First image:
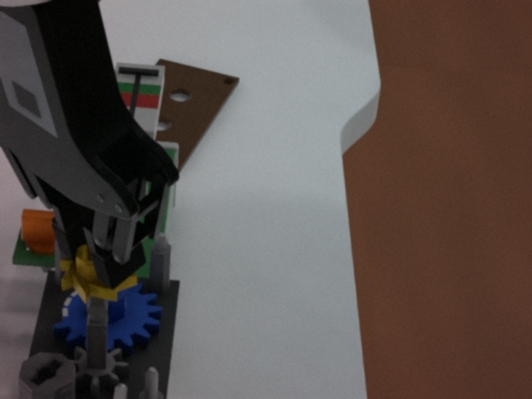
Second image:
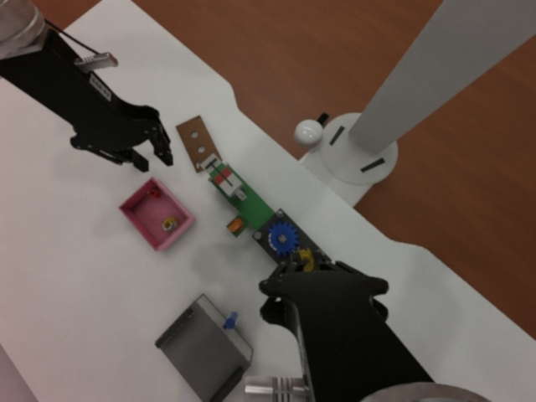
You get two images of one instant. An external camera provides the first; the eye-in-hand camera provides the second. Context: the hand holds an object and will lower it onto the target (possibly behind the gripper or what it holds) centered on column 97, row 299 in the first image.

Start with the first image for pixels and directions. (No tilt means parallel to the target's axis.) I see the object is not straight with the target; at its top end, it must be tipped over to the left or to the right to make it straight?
It must be tipped to the right.
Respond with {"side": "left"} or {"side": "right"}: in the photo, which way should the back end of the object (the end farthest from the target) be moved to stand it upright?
{"side": "right"}
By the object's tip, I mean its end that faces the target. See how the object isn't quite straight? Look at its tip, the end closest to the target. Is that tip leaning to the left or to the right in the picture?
Right
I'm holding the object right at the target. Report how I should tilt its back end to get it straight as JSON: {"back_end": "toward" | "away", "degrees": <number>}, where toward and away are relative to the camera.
{"back_end": "away", "degrees": 2}
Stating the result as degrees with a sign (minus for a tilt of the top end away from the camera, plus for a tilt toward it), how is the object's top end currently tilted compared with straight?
+2°
